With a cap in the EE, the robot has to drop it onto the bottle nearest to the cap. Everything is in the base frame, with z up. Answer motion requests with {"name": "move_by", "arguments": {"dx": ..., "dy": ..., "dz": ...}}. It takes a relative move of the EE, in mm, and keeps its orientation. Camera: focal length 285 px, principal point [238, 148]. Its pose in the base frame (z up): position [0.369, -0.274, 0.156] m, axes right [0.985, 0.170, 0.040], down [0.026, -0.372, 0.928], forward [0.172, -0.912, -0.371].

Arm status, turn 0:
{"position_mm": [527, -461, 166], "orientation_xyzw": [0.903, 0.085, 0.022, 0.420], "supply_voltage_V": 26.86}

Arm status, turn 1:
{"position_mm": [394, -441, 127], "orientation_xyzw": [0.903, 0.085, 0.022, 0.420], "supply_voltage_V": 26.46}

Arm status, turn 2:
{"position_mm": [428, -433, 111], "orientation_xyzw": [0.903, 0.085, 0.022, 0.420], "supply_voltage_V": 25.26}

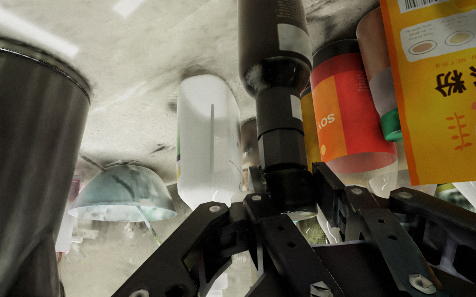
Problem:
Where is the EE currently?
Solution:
[428, -433, 111]

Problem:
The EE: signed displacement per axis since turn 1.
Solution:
[34, 8, -16]
